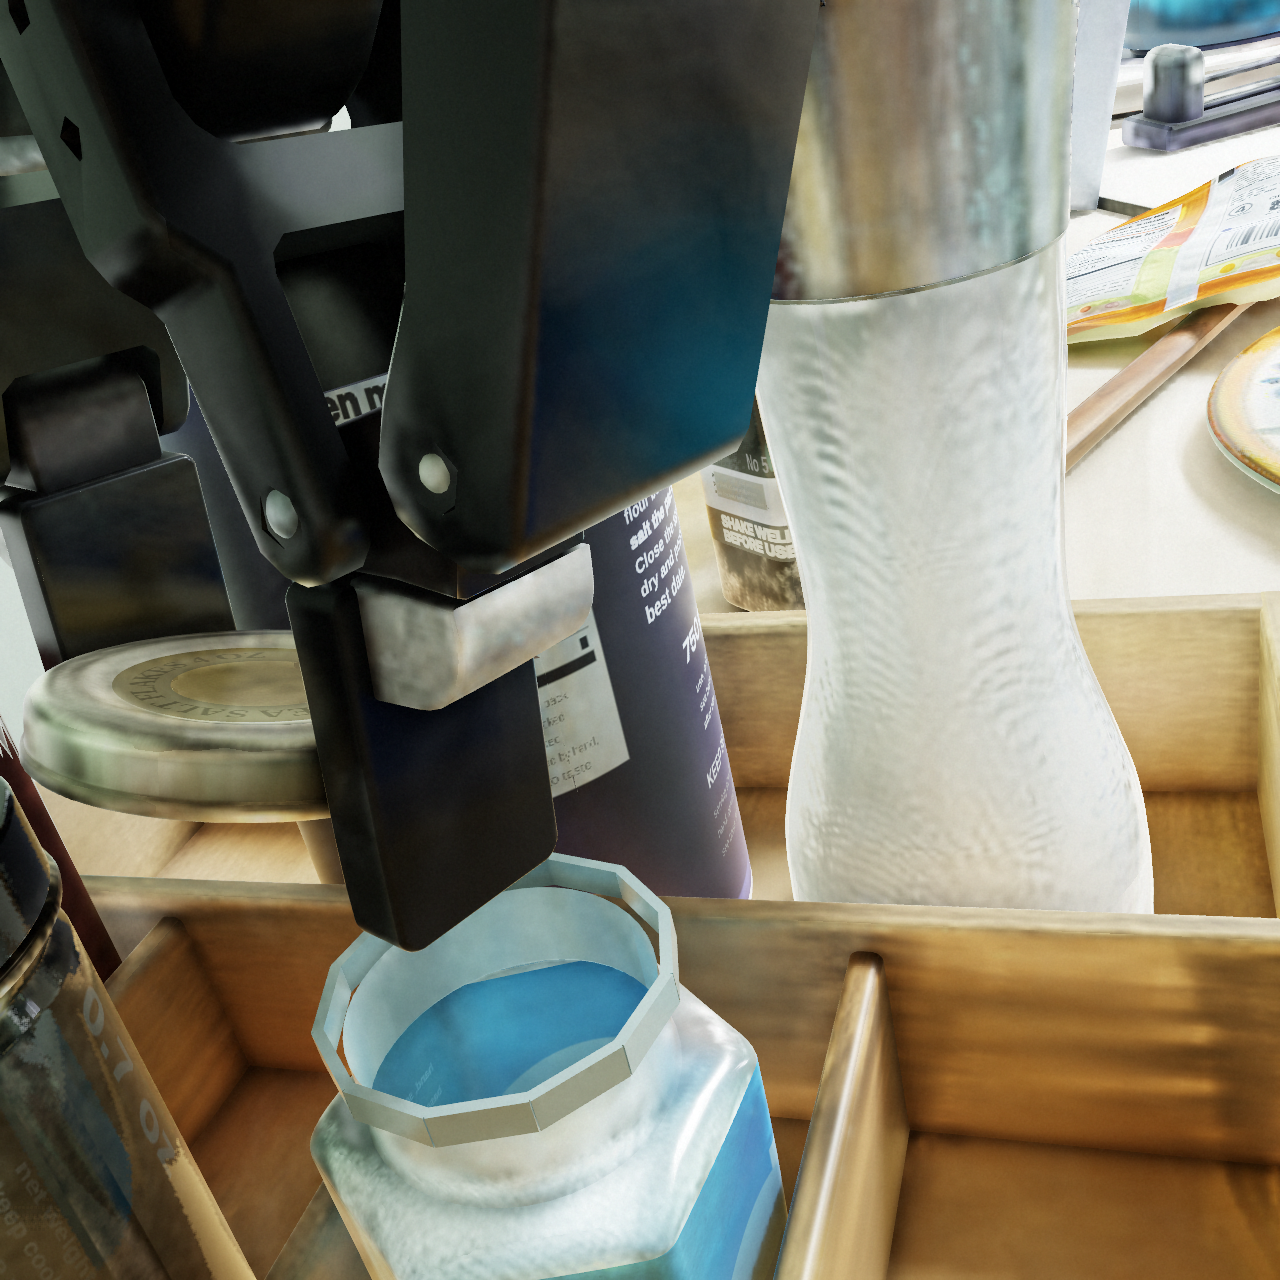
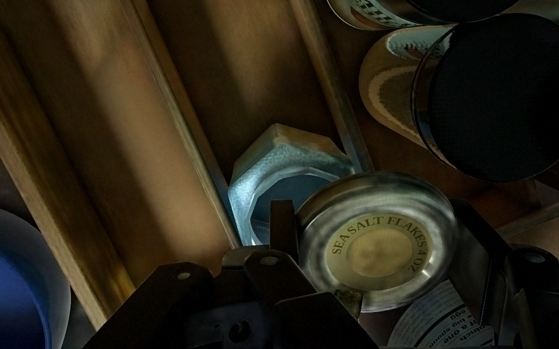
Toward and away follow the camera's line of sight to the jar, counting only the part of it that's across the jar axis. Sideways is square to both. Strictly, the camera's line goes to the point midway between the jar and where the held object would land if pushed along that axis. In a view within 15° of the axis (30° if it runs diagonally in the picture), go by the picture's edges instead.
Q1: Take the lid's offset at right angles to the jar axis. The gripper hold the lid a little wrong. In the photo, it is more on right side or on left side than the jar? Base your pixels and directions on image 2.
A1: Right side
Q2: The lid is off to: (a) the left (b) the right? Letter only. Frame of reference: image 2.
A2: b
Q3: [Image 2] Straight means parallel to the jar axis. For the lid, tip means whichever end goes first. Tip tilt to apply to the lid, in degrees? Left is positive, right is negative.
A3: +10°
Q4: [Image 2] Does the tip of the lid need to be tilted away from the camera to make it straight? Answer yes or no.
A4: yes
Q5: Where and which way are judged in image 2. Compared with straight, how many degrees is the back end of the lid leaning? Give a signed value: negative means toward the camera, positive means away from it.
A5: +18°
